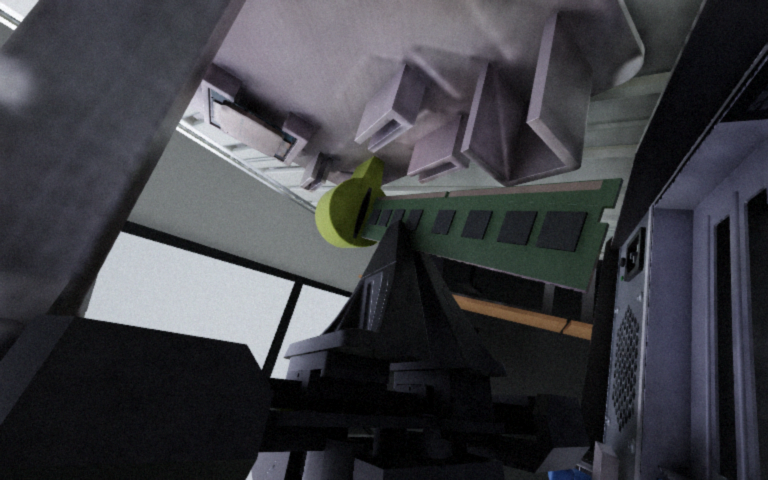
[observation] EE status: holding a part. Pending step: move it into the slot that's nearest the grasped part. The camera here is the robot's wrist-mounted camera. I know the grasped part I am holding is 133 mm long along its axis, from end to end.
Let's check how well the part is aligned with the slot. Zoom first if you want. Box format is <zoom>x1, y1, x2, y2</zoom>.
<zoom>340, 100, 530, 290</zoom>
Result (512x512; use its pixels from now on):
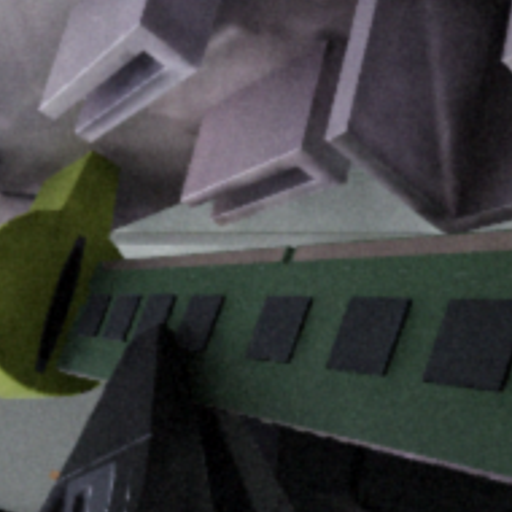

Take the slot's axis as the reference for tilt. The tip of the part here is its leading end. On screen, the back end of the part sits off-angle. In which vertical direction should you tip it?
Up

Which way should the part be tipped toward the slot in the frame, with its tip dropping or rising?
dropping

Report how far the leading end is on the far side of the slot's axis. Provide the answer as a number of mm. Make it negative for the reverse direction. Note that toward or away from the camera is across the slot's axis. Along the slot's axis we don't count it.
1.4

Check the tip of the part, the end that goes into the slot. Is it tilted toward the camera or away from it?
Away from it

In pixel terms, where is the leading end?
(78, 315)

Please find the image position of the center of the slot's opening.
(60, 302)

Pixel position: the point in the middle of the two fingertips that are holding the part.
(168, 339)

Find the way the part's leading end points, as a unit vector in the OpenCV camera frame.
[-0.48, -0.11, 0.87]

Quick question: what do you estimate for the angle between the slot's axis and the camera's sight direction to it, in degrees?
29

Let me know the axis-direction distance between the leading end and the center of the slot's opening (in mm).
4.8

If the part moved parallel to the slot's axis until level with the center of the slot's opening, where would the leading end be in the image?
(70, 318)
